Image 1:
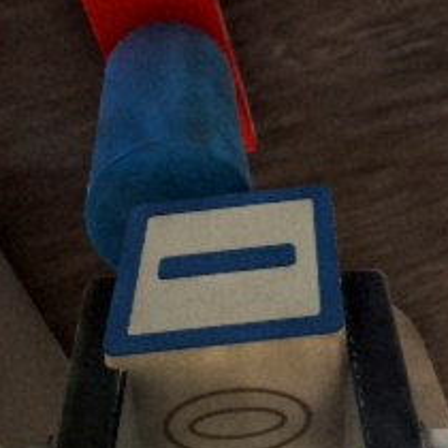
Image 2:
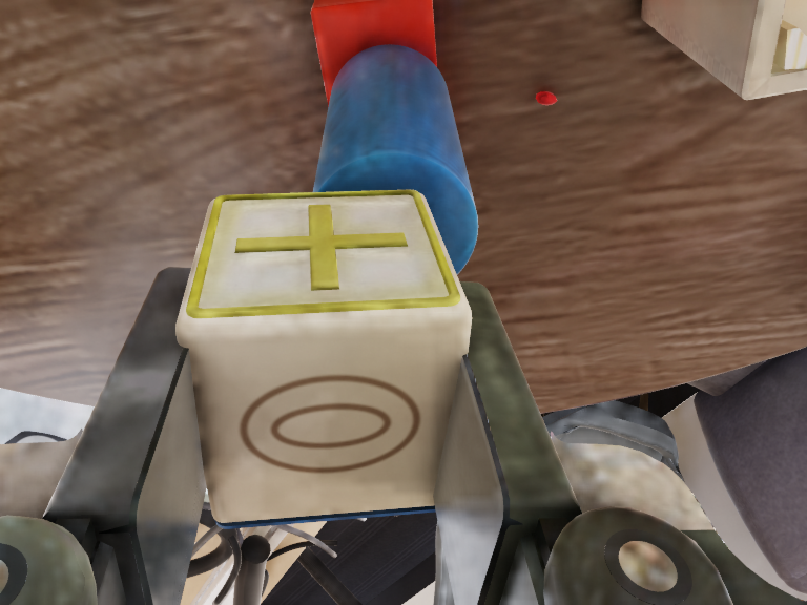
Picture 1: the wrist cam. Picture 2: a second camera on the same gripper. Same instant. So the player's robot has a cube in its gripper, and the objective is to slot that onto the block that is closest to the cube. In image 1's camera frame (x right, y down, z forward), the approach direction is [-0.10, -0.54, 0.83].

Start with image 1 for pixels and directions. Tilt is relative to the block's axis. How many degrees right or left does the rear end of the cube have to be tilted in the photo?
4° right.
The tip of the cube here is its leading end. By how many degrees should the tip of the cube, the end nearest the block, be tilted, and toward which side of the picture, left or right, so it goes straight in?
4° to the left
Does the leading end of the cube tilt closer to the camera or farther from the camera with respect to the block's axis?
closer
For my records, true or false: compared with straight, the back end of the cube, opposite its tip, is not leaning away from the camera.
False
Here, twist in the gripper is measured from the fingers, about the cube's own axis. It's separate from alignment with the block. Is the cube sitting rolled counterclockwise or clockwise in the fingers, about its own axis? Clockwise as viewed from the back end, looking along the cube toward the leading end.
counterclockwise
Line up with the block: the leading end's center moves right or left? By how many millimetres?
left, 11 mm
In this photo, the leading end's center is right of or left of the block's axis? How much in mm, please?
right, 11 mm
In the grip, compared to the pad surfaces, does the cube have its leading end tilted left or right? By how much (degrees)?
0°
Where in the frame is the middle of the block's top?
(171, 220)
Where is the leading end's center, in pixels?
(241, 268)
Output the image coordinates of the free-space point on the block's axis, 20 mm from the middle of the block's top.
(172, 291)
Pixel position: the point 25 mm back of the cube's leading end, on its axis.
(244, 395)
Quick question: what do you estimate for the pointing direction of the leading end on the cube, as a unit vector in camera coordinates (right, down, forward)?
[-0.04, -0.64, 0.77]
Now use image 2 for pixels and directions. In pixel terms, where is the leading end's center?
(322, 284)
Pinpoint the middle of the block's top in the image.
(393, 236)
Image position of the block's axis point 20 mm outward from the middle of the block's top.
(395, 310)
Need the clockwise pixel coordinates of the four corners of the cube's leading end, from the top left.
(207, 187), (425, 186), (415, 362), (233, 370)
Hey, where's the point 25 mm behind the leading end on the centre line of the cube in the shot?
(322, 394)
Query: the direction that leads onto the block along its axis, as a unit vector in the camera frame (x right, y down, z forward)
[-0.03, -0.62, 0.78]
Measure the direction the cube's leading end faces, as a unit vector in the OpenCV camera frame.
[-0.11, -0.53, 0.84]
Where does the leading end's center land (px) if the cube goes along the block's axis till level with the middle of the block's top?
(329, 230)
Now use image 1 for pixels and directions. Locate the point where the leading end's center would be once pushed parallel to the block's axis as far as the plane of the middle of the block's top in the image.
(234, 216)
